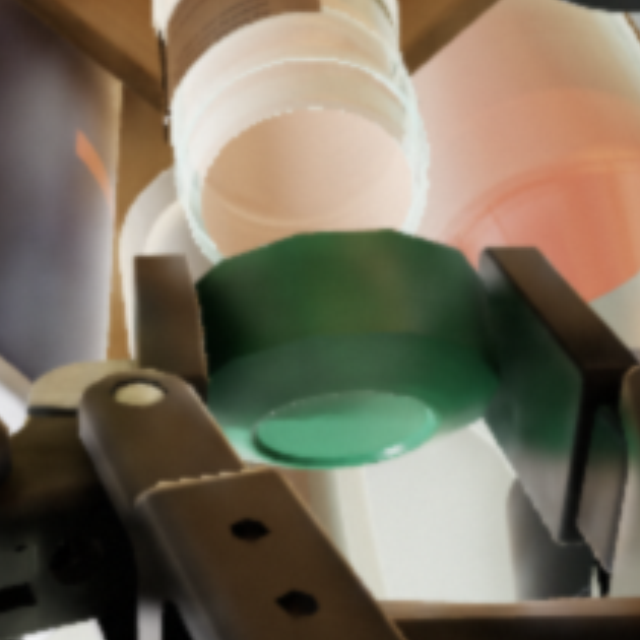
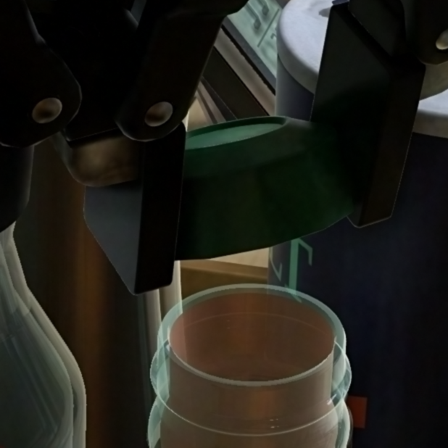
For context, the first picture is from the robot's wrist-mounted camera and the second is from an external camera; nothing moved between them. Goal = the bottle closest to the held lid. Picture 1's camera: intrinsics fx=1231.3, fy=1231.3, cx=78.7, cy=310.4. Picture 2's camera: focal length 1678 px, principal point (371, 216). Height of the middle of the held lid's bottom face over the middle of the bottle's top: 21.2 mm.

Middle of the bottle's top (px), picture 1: (306, 203)
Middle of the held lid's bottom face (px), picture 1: (325, 311)
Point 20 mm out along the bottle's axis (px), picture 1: (320, 288)
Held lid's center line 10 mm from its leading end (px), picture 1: (334, 378)
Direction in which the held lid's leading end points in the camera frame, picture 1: [-0.02, -0.87, 0.49]
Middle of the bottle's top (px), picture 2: (252, 332)
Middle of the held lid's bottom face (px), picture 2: (243, 227)
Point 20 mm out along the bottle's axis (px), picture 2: (255, 239)
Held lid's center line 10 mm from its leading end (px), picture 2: (232, 173)
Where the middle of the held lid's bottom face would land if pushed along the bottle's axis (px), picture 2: (240, 325)
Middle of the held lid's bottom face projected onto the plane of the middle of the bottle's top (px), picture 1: (310, 220)
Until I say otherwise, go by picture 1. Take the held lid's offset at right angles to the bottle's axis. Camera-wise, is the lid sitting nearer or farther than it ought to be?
farther
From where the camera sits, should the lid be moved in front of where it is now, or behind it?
in front
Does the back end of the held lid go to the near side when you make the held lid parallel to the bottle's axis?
Yes
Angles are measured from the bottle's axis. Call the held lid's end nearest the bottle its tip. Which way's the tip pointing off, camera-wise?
Toward the camera.
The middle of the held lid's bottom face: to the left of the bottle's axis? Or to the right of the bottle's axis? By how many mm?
0.2 mm right
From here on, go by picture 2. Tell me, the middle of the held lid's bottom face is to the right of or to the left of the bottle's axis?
Left
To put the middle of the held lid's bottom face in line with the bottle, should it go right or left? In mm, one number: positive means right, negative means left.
2.2
